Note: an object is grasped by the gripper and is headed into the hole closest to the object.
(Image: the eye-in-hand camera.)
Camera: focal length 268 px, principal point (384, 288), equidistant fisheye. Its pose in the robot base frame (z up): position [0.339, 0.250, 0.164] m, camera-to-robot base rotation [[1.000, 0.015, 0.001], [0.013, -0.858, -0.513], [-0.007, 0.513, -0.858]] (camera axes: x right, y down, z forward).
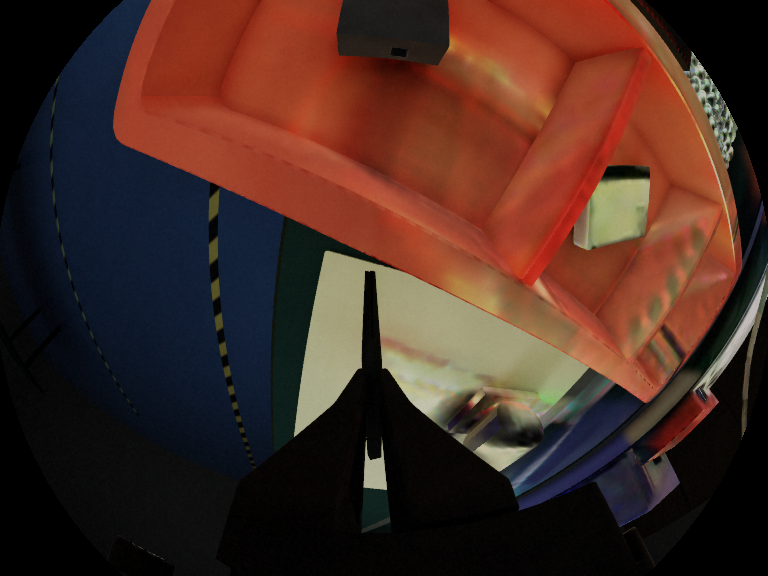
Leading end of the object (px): (370, 271)
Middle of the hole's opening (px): (399, 52)
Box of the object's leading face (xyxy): [364, 270, 375, 271]
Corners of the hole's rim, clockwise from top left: (392, 47), (408, 49), (405, 57), (390, 55)
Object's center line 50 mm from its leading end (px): (372, 386)
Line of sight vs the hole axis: 55 degrees
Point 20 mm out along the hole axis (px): (396, 89)

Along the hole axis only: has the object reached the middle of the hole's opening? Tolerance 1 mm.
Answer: No
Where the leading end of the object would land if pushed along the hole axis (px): (385, 50)
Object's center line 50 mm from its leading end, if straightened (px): (364, 378)

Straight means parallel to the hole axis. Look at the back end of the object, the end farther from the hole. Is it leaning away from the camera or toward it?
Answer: Toward it

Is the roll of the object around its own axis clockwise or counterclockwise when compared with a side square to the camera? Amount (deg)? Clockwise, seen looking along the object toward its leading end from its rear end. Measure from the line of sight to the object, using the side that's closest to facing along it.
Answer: Hard to tell from this view: somewhere between 27 degrees clockwise and 10 degrees counterclockwise. I'd look again from closer, or from another side.

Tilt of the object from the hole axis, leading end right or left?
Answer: Left

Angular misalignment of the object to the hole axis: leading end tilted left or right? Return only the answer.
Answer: Left

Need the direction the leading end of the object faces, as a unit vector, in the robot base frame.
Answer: [-0.02, 0.92, -0.40]

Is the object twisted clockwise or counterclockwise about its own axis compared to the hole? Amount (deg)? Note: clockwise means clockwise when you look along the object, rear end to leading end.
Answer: Hard to tell from this view: probably between 33 degrees clockwise and 3 degrees counterclockwise. I'd look again from closer, or from another side.

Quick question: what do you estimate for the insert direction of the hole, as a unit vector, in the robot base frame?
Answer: [0.05, 0.96, -0.27]

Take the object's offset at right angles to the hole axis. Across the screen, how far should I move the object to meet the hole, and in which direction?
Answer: 6 mm to the right

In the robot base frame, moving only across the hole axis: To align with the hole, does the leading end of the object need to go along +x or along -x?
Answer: +x
